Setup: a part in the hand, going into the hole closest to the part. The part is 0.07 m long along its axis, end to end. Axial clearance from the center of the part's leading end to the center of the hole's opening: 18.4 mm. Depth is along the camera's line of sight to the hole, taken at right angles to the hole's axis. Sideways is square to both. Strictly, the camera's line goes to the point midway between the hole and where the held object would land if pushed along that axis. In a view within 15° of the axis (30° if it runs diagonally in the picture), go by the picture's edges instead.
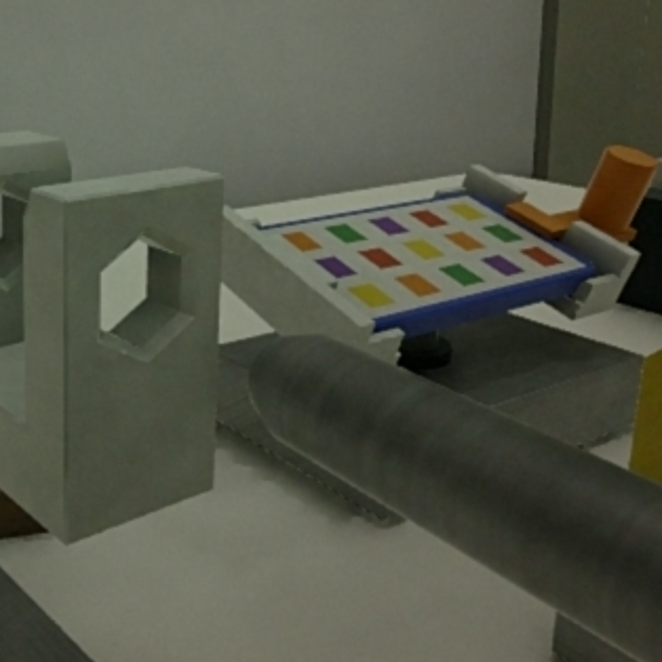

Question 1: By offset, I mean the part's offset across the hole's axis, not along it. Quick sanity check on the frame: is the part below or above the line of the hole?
Below

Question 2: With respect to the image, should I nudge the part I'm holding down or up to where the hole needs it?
up

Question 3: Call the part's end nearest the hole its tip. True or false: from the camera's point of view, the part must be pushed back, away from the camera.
True

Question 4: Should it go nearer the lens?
No

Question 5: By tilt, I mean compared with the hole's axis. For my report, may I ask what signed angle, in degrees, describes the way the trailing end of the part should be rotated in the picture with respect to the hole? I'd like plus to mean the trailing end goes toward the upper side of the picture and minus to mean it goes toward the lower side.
+3.0°

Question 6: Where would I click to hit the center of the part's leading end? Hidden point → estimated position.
(276, 372)

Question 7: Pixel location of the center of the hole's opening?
(148, 296)

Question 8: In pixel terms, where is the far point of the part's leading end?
(304, 385)

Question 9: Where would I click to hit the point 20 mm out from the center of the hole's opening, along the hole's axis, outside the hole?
(326, 370)

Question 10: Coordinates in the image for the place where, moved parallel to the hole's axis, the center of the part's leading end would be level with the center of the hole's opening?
(118, 302)

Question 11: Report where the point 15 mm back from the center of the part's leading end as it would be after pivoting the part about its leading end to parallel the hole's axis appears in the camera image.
(471, 460)
